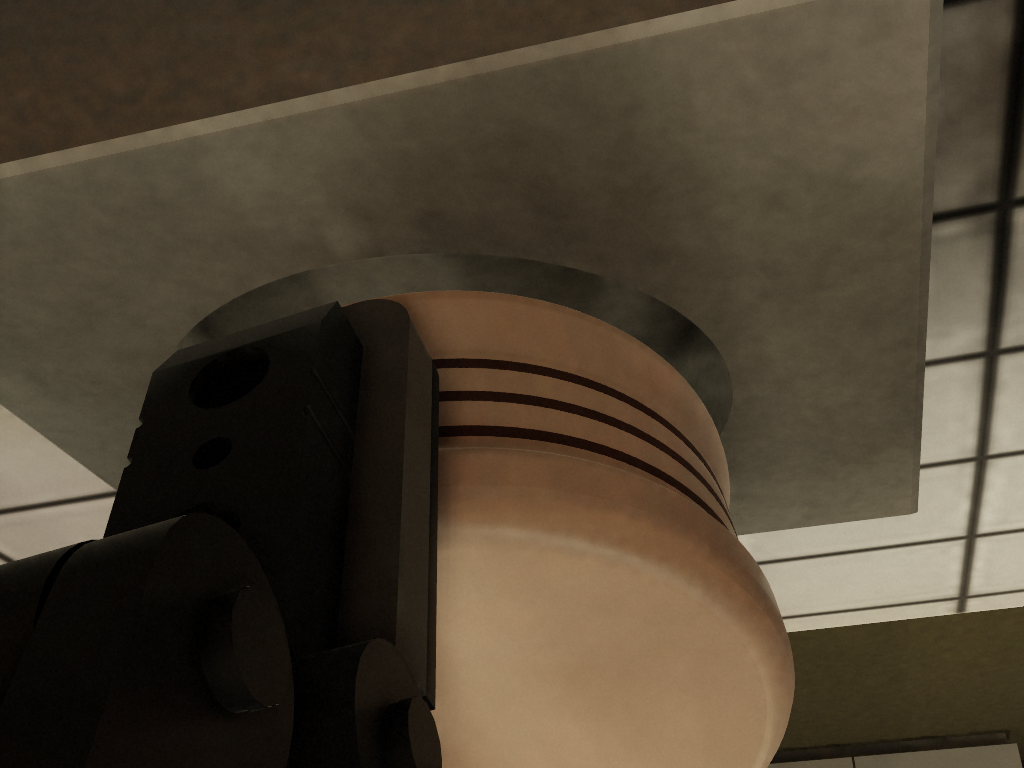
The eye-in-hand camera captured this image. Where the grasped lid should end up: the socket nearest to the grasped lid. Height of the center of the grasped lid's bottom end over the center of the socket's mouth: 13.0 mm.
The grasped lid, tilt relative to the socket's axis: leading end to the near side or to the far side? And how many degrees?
20° to the far side
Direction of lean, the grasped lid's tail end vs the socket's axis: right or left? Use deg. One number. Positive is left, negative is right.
-3
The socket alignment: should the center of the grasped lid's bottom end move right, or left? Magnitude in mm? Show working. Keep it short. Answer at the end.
Leading end at (443, 523), socket at (450, 421)
Gap along the axis ≈ 13.0 mm
Pushed straight in, it lands at (444, 422)
Its miss has a component of 5.9 px left
Scale that way ≈ 8.44 px/mm
Offset = 5.9 / 8.44 = 0.7 mm
=> 0.7 mm right
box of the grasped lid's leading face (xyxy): [148, 287, 723, 695]
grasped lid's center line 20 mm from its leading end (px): (453, 667)
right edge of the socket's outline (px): (726, 422)
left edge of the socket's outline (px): (167, 419)
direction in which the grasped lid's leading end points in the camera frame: [-0.10, -0.63, 0.77]
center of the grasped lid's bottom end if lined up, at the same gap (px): (449, 522)
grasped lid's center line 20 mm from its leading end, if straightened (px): (441, 699)
